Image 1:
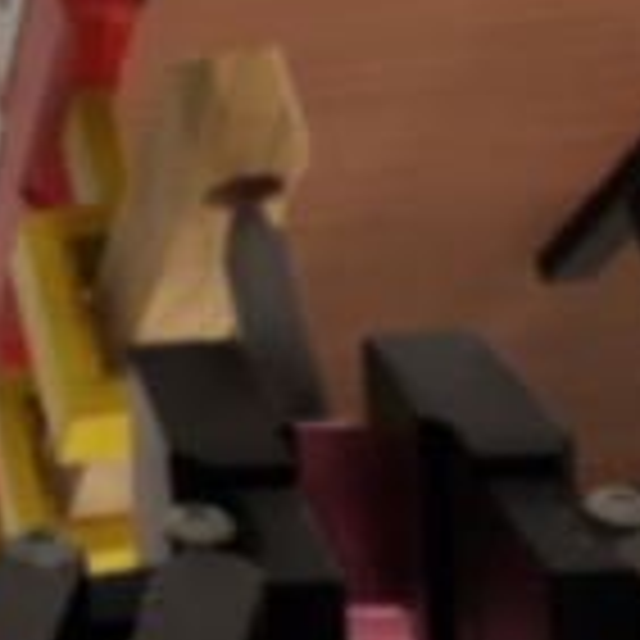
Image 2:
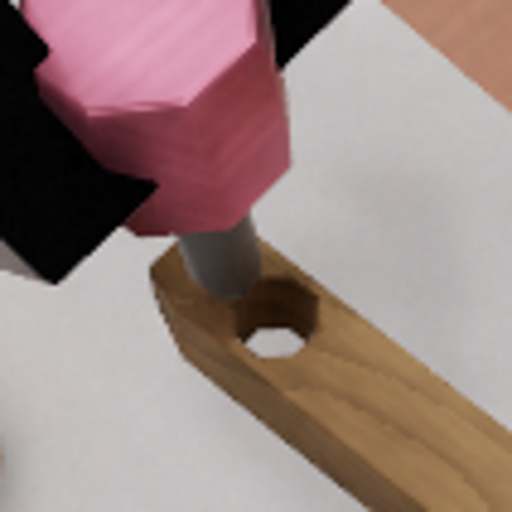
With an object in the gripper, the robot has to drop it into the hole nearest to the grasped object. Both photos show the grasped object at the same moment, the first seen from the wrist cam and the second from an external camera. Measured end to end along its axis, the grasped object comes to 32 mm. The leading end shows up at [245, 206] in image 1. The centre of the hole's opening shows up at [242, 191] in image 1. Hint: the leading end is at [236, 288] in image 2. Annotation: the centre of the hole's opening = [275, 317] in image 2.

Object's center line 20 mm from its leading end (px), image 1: [305, 470]
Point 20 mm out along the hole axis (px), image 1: [322, 457]
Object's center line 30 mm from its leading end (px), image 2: [144, 36]
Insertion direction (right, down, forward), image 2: [-0.14, 0.48, 0.86]
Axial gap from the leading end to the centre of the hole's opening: 2 mm
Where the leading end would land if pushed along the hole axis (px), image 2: [236, 301]
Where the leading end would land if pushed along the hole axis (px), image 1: [237, 178]
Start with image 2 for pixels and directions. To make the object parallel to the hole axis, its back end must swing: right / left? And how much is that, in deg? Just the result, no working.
Right, 8°
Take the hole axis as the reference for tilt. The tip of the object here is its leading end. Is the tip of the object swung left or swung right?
It's swung right.
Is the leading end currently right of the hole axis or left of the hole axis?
Left
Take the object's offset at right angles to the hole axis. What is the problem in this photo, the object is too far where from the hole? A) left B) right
A
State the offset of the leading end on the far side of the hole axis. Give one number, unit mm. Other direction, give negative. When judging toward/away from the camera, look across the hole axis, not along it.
1
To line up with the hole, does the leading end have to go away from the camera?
No
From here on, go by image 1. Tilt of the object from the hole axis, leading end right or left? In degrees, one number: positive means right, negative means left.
4
